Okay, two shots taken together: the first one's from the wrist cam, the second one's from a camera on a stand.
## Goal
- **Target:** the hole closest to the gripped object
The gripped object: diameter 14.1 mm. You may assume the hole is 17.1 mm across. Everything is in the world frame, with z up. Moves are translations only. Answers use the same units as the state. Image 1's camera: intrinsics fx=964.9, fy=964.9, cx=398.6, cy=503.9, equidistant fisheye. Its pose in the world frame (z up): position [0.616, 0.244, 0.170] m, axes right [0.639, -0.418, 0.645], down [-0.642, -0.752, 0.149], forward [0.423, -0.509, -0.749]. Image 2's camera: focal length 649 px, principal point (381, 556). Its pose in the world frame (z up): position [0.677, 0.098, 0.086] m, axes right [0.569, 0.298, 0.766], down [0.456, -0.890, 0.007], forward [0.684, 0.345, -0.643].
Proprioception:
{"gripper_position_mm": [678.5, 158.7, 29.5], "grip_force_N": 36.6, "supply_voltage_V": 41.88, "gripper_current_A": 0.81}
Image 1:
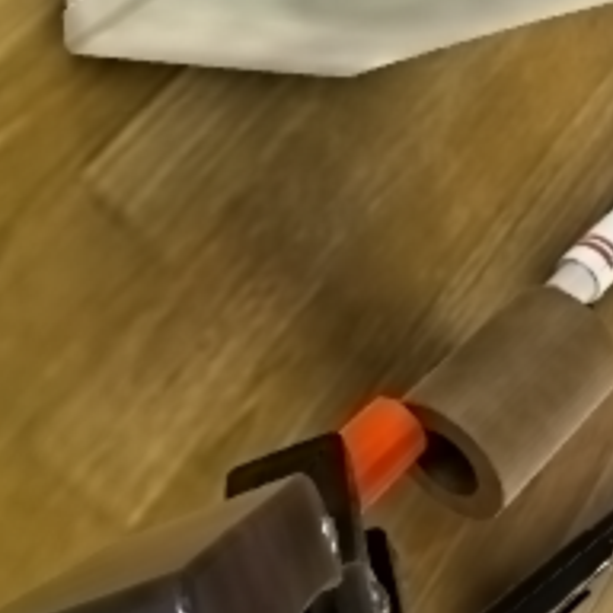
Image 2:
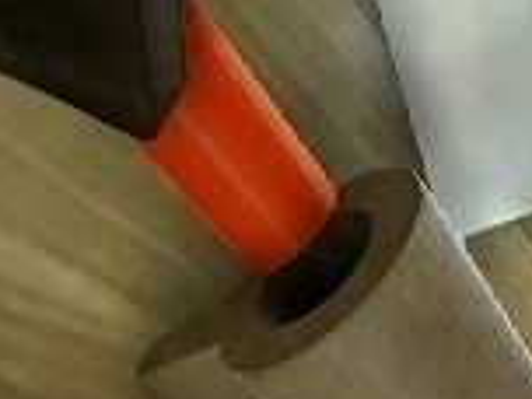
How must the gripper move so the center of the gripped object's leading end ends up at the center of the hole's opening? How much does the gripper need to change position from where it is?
[0.1, -8.8, 7.4]
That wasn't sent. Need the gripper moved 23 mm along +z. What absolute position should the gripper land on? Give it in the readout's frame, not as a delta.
[678.5, 158.7, 52.5]
